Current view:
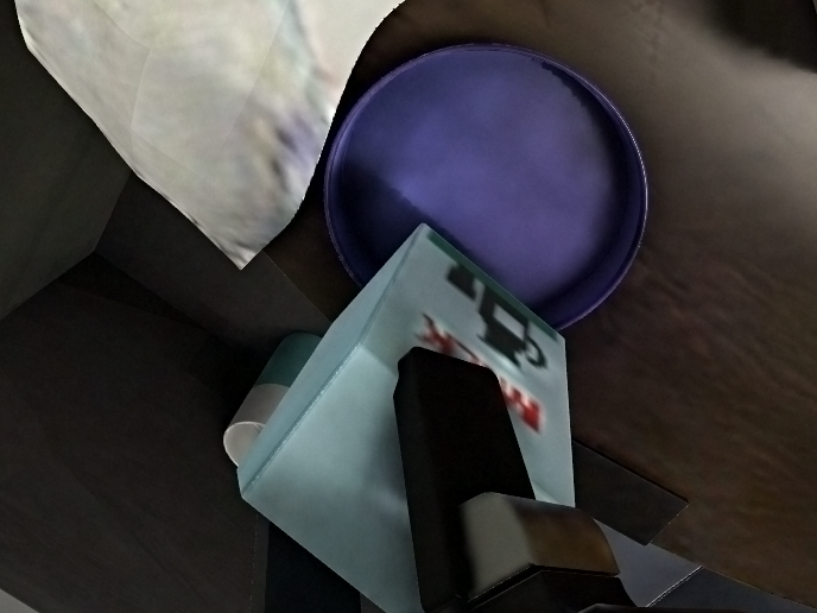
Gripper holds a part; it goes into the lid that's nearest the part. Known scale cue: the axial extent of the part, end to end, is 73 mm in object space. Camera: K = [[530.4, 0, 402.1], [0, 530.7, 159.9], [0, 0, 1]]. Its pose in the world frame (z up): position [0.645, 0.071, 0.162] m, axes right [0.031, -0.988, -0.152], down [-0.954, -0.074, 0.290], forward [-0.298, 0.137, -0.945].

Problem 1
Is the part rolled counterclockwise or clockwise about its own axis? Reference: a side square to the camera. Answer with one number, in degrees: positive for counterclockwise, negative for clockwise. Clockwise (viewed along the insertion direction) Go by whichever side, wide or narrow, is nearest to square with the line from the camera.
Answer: -23
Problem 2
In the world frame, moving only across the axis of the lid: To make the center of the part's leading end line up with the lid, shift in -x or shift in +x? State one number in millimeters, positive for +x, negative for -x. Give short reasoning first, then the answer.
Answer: Move right ≈ 6.9 mm, along [-0.03, -1.00, 0.00]
Move away from the camera ≈ -34.0 mm, along [-1.00, 0.03, 0.00]
x: 6.9 × -0.03 + -34.0 × -1.0 = 33.8 mm
Answer: 33.8
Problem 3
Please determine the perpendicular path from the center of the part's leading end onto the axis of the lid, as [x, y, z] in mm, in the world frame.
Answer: [33.7, -7.9, 0.0]
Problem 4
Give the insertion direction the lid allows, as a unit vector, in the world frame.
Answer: [0.00, 0.00, -1.00]
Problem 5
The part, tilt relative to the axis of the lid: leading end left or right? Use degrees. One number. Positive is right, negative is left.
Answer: 7
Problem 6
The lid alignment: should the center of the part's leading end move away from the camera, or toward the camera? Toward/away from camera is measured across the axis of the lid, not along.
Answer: Toward
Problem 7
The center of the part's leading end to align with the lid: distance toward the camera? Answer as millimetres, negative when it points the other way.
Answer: 34.0
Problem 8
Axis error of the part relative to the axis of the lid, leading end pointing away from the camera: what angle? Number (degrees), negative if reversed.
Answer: -2
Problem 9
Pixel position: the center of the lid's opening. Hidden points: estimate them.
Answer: (478, 208)
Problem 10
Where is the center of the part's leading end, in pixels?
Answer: (441, 330)
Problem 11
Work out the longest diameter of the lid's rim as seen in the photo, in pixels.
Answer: 315 px
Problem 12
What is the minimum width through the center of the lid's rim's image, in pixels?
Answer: 290 px
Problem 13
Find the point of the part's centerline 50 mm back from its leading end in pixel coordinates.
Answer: (392, 478)
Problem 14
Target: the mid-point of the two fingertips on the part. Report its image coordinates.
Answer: (370, 425)
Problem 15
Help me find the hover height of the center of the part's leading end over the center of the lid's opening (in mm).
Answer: 13.1 mm
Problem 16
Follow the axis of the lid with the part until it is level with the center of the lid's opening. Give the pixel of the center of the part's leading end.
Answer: (445, 305)
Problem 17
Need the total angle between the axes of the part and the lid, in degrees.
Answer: 7 degrees
